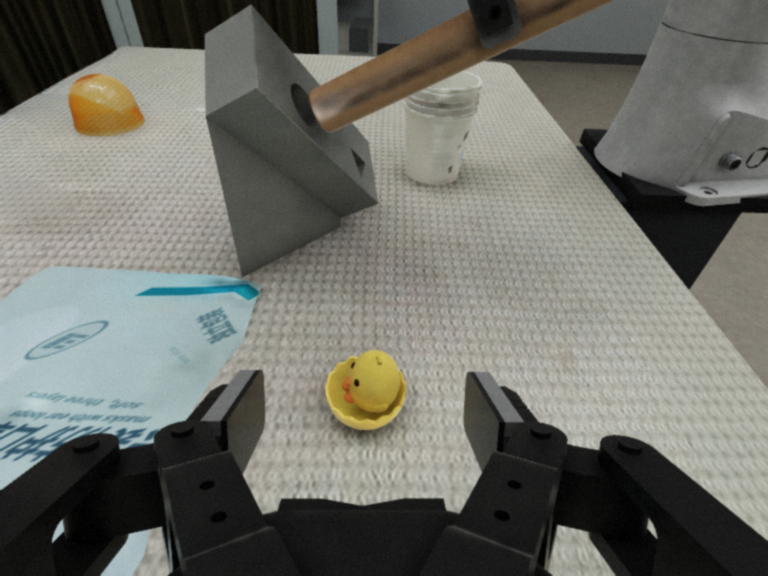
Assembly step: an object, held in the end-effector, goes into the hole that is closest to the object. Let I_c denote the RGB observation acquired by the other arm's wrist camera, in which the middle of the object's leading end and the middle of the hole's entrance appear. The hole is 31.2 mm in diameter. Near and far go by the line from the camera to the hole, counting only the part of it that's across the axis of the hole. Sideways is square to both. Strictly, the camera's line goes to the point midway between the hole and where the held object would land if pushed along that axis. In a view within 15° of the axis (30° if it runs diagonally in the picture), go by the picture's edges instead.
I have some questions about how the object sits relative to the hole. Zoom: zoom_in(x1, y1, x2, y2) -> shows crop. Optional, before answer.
zoom_in(230, 0, 460, 230)
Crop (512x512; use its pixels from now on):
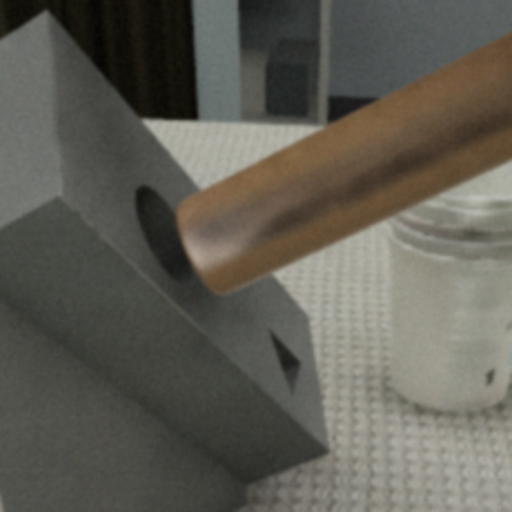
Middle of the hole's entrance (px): (166, 236)
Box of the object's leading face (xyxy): [173, 202, 226, 296]
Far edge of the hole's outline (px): (182, 228)
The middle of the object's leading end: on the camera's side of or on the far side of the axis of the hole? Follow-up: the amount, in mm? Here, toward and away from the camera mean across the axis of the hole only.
Camera's side, 10 mm
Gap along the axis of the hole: 12 mm
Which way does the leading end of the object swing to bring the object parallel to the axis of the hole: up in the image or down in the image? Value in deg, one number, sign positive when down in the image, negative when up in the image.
0
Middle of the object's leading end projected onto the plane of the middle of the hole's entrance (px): (167, 266)
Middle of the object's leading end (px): (201, 250)
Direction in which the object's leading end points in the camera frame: [-0.89, 0.27, 0.36]
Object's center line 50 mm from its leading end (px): (350, 177)
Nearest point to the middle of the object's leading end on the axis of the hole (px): (199, 219)
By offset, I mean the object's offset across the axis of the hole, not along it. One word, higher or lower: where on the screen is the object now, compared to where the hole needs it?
lower
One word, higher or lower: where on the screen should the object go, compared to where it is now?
higher
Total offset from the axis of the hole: 13 mm
